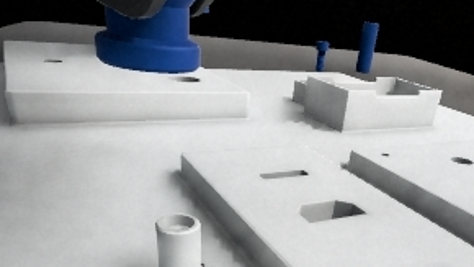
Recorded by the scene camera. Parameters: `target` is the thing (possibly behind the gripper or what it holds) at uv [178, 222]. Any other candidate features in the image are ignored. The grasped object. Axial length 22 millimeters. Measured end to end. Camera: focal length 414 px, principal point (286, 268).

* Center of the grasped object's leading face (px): (150, 63)
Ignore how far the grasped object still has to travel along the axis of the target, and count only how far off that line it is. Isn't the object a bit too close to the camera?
Yes
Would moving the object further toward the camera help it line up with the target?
No
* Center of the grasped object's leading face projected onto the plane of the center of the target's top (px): (161, 227)
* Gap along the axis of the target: 27.5 mm
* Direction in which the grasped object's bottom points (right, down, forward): [-0.13, 0.83, 0.54]
